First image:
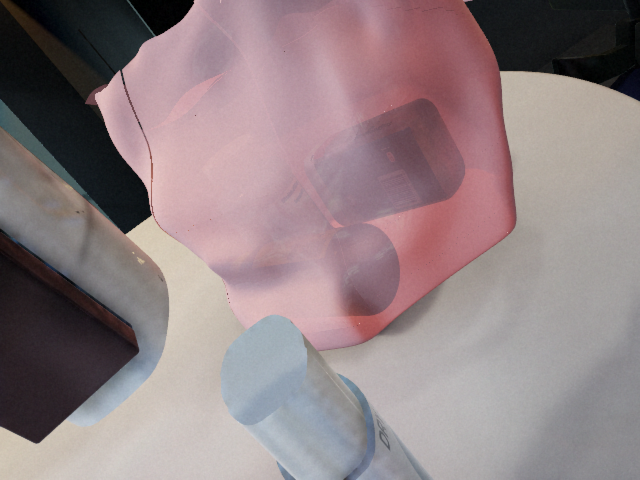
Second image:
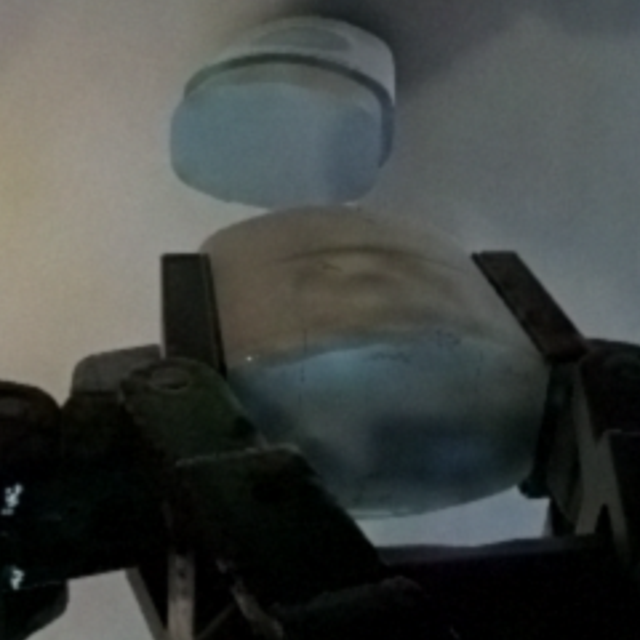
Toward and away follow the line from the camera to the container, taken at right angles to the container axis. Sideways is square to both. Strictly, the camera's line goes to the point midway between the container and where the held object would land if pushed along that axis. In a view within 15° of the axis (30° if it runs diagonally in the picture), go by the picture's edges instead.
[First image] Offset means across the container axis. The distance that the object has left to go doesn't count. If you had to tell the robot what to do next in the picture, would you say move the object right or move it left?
I'd say move it right.
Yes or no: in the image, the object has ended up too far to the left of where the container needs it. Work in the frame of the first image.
Yes
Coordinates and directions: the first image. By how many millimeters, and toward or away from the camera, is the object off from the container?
10 mm toward the camera.
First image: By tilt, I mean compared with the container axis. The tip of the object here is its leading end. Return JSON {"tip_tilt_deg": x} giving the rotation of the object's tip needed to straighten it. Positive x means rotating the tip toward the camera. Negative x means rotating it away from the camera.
{"tip_tilt_deg": 12}
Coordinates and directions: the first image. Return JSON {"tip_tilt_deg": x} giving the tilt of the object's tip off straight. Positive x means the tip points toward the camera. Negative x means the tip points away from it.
{"tip_tilt_deg": -12}
